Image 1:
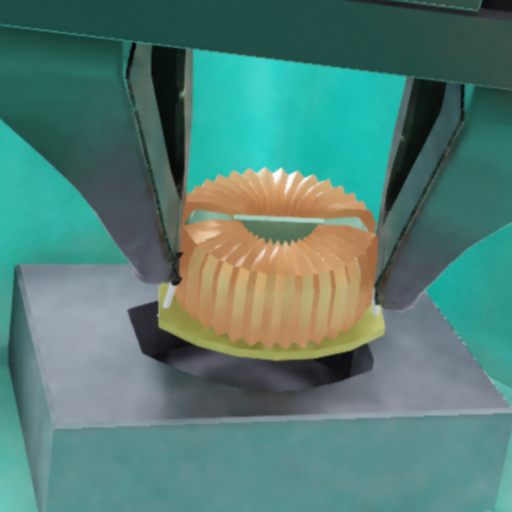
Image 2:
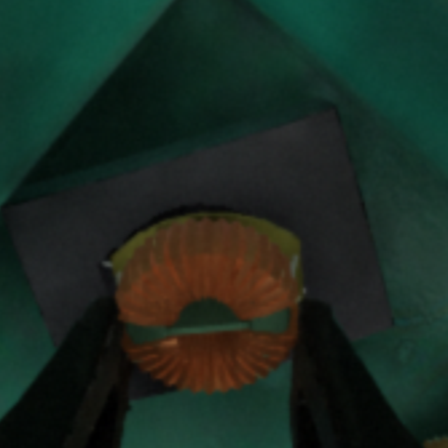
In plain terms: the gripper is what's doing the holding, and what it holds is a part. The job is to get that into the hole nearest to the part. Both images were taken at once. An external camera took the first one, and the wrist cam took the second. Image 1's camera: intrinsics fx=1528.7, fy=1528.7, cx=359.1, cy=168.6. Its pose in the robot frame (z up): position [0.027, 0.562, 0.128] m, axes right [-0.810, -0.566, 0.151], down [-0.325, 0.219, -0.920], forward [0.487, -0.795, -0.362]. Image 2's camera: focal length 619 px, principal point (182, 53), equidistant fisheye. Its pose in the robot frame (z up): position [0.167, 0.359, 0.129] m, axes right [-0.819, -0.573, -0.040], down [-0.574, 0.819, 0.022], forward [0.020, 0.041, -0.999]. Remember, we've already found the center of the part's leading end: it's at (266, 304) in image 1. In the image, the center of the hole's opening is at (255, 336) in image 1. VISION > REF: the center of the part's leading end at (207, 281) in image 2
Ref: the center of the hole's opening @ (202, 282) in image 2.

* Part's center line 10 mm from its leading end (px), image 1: (272, 248)
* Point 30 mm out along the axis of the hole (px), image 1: (282, 149)
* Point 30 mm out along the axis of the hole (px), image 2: (200, 361)
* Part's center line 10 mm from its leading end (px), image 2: (205, 312)
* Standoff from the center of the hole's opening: 4 mm
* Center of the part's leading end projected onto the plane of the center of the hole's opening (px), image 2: (207, 272)
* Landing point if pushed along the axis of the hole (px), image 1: (262, 330)

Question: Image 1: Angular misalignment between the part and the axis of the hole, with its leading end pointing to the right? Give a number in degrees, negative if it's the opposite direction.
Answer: 2

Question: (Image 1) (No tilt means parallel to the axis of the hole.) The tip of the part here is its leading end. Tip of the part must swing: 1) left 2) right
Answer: 1

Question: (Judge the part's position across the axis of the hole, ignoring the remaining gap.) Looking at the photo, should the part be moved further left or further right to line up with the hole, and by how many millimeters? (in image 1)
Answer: Further left, 1 mm

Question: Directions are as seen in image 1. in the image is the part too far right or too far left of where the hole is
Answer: too far right

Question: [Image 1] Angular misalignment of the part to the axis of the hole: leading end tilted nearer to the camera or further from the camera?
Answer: Further

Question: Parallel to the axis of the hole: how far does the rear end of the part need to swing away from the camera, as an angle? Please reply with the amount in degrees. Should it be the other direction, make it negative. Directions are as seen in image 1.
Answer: 9

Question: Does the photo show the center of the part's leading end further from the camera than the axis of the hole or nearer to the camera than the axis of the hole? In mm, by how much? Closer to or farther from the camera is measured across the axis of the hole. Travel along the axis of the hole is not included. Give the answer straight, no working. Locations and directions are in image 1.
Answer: 2 mm further

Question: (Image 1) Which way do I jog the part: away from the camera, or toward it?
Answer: toward

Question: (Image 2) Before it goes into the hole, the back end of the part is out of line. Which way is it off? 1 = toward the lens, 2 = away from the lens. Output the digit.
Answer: 2

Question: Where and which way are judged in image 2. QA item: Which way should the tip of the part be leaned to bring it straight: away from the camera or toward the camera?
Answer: The tip should be leaned 9° away from the camera.
